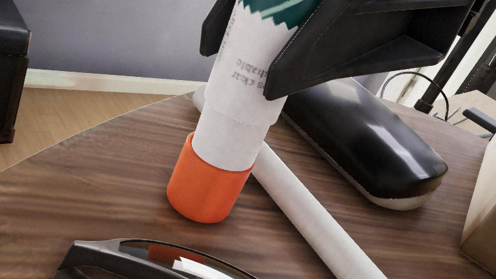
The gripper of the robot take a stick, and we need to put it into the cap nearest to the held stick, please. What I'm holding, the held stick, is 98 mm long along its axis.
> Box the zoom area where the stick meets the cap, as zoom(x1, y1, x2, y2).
zoom(100, 0, 340, 240)
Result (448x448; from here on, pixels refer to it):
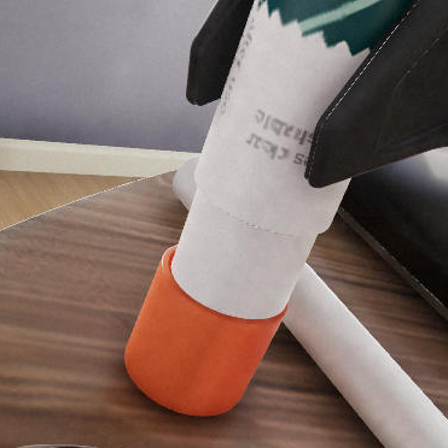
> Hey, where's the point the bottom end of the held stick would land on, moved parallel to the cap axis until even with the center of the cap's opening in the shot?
(226, 288)
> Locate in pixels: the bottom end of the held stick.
(229, 281)
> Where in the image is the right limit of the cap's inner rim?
(282, 306)
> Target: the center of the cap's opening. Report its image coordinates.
(226, 280)
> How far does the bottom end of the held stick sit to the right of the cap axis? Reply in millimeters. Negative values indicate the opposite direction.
0.7
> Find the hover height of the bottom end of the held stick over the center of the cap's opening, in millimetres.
1.6
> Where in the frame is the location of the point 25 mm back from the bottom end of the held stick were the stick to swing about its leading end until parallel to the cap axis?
(281, 171)
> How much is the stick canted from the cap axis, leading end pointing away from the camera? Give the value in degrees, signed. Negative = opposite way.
0.5
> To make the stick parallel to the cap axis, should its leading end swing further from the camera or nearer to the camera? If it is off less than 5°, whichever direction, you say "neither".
neither
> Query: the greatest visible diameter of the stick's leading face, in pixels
122
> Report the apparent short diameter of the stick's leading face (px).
60
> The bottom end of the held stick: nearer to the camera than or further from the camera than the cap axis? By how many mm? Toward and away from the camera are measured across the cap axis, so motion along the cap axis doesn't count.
2.6 mm nearer
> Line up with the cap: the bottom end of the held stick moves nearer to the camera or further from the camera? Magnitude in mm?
2.6 mm further
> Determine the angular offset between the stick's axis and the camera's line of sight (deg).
60.3
